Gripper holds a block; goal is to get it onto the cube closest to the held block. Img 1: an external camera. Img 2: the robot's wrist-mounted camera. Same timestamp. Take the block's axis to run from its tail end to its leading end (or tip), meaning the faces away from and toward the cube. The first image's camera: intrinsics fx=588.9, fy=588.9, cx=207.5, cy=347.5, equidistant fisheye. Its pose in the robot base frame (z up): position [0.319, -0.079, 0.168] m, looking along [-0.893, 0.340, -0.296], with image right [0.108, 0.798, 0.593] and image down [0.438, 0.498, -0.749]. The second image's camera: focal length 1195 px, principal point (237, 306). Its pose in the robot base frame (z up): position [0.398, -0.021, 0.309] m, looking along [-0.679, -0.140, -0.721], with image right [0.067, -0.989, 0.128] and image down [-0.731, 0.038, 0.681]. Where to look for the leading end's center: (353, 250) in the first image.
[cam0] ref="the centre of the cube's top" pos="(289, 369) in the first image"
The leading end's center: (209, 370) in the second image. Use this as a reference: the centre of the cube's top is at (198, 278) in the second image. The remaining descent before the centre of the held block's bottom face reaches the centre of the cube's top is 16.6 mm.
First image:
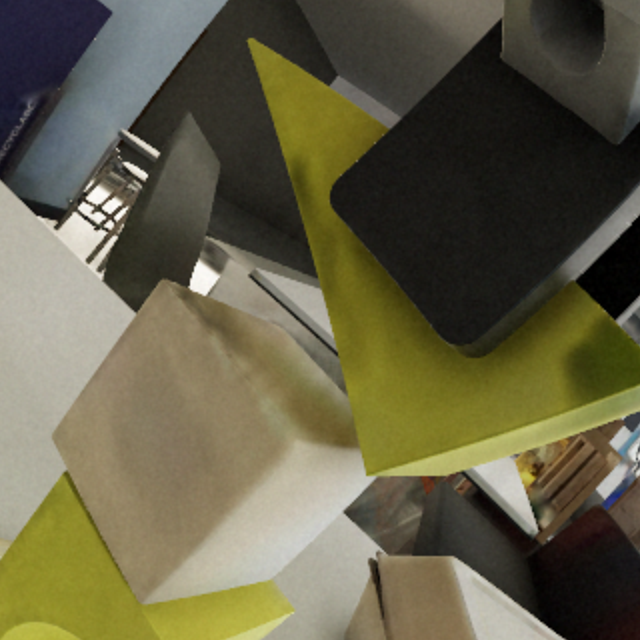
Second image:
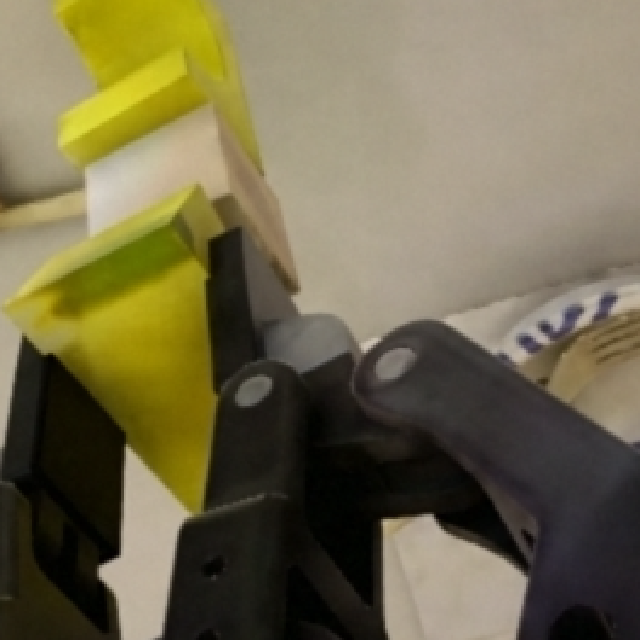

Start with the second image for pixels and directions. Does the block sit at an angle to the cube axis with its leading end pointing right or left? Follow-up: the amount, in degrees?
right, 11°
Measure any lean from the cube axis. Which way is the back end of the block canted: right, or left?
It's canted left.
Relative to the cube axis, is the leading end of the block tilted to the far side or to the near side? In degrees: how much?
far side, 27°
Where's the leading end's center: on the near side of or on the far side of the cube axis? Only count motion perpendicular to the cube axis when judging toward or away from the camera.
far side
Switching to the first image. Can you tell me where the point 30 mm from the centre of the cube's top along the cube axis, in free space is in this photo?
(440, 185)
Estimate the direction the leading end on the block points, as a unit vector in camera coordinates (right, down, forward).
[-0.77, 0.34, 0.54]
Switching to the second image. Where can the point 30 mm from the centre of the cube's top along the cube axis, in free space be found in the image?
(218, 401)
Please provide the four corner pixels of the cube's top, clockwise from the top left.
(86, 263), (231, 189), (305, 292), (170, 357)
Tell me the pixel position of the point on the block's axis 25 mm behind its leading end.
(186, 427)
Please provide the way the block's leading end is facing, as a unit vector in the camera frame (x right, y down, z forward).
[0.12, -0.30, 0.95]
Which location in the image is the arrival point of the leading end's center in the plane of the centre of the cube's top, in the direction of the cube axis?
(199, 305)
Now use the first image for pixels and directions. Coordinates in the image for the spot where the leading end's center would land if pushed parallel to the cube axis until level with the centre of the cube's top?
(275, 345)
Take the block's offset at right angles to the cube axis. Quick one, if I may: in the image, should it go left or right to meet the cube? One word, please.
right
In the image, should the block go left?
No
